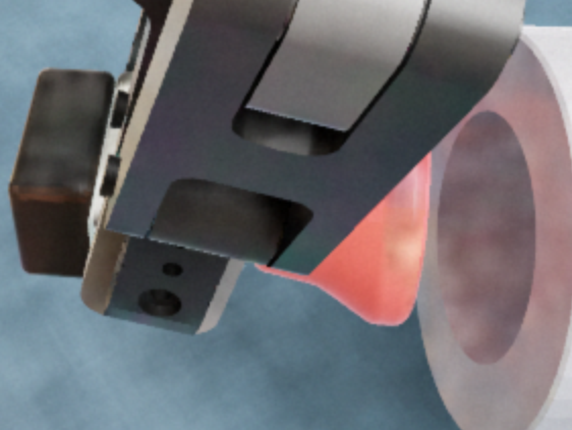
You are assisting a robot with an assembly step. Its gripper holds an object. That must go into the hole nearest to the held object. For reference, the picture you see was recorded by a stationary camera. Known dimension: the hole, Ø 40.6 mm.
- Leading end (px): (414, 205)
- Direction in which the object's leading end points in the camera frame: [0.99, 0.06, -0.09]
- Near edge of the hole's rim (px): (536, 240)
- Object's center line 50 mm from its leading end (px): (112, 187)
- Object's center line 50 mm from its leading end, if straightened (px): (110, 201)

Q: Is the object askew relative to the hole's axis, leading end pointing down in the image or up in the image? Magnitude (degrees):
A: Down, 3°

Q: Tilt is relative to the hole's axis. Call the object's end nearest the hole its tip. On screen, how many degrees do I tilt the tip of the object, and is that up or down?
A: 3°, up
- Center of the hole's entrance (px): (481, 237)

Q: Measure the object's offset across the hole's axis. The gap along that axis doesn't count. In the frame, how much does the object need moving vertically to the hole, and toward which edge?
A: 5.1 mm, toward the bottom edge

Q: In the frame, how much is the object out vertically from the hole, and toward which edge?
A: 5.1 mm, toward the top edge
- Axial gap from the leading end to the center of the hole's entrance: 9.4 mm

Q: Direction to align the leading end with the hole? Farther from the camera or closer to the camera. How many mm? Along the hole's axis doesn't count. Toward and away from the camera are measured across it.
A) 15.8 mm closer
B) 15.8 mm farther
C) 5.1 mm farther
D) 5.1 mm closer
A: D

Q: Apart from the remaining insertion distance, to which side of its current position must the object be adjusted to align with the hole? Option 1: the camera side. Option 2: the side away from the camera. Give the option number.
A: 1
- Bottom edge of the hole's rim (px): (479, 364)

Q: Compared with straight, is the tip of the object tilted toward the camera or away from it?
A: The tip is tilted 12° toward the camera.
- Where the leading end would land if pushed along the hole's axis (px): (469, 206)
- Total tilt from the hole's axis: 12°
